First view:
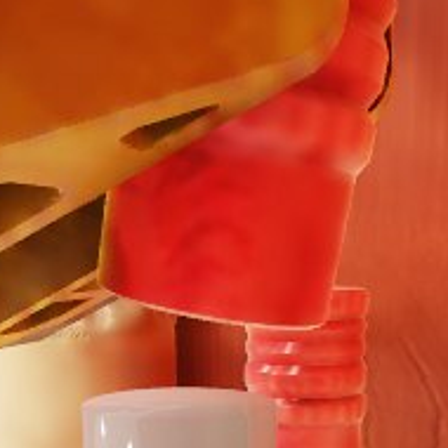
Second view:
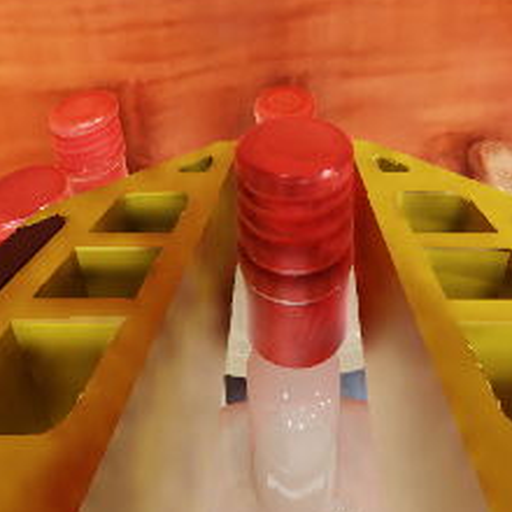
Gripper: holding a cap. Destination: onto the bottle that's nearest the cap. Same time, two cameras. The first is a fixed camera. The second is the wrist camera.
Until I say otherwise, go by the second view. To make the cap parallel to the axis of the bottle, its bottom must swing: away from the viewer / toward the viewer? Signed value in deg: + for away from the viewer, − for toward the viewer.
11

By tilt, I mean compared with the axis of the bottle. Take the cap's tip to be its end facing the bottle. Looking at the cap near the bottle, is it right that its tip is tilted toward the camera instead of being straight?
Yes

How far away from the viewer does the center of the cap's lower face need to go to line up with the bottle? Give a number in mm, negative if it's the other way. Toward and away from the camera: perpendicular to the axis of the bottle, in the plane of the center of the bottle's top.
-4

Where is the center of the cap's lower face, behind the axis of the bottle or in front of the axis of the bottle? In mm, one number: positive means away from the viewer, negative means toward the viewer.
4

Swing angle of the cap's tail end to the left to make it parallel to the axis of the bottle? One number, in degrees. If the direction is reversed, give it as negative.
1

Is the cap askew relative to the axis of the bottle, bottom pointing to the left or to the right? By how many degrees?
Left, 1°

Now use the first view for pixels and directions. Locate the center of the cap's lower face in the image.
(212, 305)

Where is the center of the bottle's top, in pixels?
(180, 401)

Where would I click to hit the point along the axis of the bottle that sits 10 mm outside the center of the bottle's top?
(177, 294)

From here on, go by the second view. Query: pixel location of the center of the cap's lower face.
(296, 315)

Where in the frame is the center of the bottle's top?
(293, 368)

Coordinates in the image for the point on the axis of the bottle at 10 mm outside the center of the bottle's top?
(292, 333)

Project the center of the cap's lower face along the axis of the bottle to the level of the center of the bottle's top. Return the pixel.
(297, 346)

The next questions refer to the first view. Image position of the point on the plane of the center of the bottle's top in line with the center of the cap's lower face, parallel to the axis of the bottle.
(214, 405)

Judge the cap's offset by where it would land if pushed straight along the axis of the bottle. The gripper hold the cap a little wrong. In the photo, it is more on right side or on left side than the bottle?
Right side
